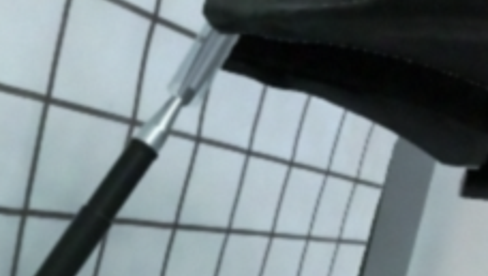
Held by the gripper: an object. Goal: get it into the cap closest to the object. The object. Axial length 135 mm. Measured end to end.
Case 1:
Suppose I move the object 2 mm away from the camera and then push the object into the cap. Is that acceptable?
No. Tilt the object's rear end 5° right and 11° toward the camera, pivoting on its leading end. Then make that move, and guide it straight in.
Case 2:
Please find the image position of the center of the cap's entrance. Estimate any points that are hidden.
(183, 94)
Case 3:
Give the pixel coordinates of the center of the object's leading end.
(178, 98)
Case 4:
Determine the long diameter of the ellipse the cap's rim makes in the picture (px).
34
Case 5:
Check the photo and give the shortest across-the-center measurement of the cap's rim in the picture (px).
17
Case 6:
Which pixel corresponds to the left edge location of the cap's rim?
(168, 86)
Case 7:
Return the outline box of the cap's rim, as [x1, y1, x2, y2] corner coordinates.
[168, 83, 199, 105]
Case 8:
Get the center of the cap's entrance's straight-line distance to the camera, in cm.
19.1 cm
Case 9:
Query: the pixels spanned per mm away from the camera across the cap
1.9
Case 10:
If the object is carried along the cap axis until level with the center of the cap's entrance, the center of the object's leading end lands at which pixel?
(183, 90)
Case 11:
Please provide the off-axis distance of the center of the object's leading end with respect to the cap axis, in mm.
2
